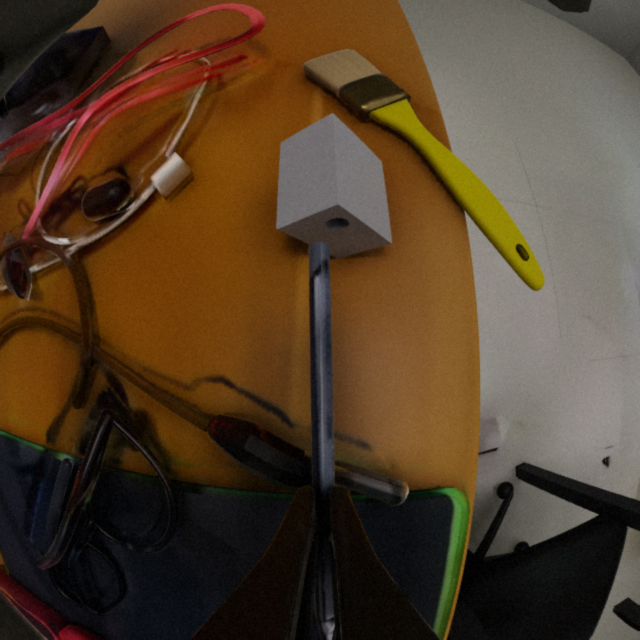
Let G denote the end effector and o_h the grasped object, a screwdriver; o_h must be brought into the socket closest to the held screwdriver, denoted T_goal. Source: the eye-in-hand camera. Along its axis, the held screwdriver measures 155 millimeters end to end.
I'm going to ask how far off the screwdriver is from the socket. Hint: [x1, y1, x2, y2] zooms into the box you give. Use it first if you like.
[260, 200, 380, 320]
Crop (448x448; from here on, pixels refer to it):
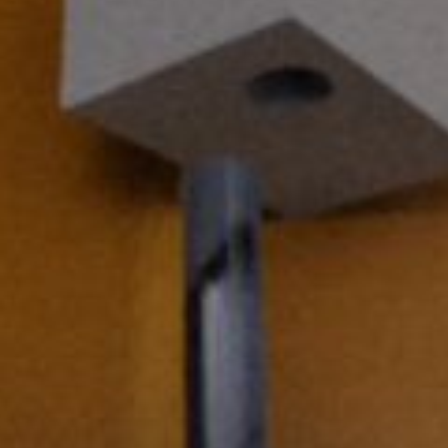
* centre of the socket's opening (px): (289, 88)
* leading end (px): (220, 173)
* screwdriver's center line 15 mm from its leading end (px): (223, 329)
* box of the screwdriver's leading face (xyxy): [181, 157, 258, 189]
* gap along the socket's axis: 10 mm
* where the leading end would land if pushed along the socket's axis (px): (218, 80)
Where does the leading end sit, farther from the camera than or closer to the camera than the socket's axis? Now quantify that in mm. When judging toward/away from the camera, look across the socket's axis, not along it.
closer, 2 mm
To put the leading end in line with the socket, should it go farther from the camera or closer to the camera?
farther
